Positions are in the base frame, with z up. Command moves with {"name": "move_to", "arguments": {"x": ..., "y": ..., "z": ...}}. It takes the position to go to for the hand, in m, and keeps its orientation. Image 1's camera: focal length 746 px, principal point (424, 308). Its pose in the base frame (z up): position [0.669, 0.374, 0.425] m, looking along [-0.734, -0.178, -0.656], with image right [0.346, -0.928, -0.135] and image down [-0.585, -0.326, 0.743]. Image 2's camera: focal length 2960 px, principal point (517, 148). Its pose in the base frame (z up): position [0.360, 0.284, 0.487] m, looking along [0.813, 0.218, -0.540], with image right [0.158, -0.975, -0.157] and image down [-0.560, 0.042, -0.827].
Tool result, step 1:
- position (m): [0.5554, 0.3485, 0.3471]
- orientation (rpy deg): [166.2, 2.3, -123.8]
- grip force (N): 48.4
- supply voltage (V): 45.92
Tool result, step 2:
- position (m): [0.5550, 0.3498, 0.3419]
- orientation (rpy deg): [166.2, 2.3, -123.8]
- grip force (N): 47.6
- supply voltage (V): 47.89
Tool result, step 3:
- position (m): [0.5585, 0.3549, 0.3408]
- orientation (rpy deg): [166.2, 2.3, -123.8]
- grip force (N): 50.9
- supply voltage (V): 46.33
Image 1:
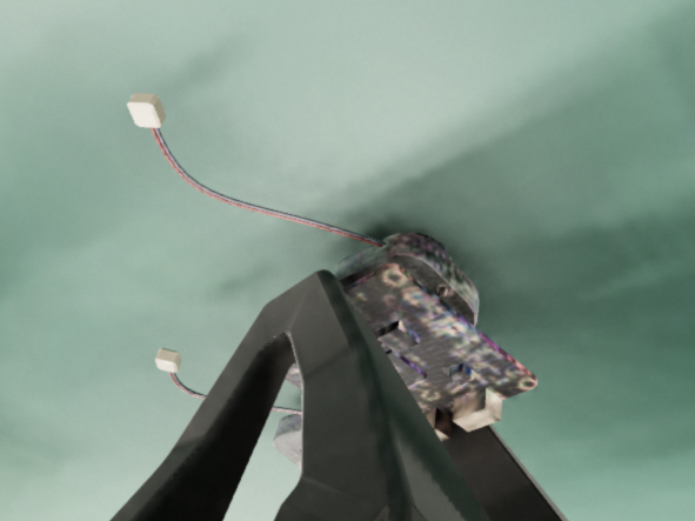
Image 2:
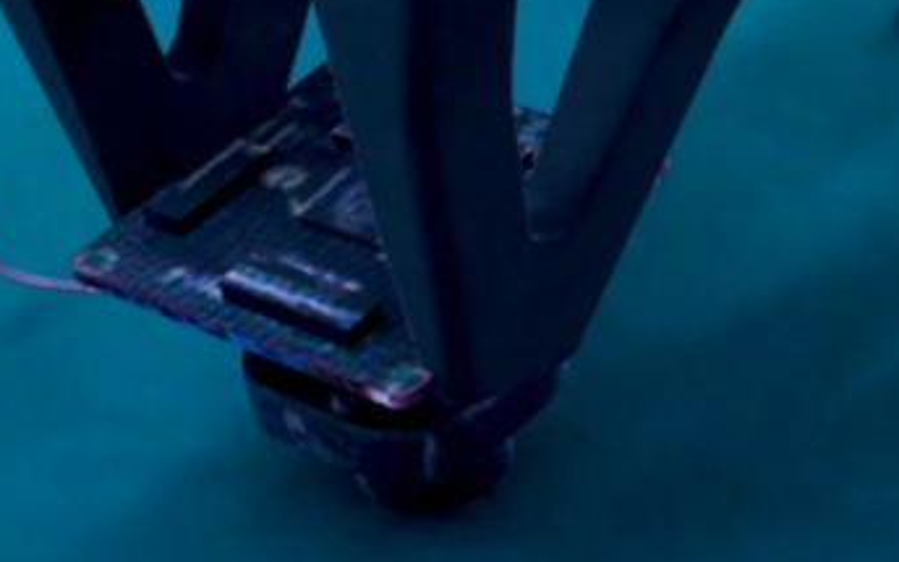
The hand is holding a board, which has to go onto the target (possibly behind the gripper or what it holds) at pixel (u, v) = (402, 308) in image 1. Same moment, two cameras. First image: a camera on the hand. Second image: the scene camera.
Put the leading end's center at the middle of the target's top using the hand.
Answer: {"name": "move_to", "arguments": {"x": 0.5589, "y": 0.3549, "z": 0.3287}}
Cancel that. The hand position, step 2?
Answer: [0.5550, 0.3498, 0.3419]
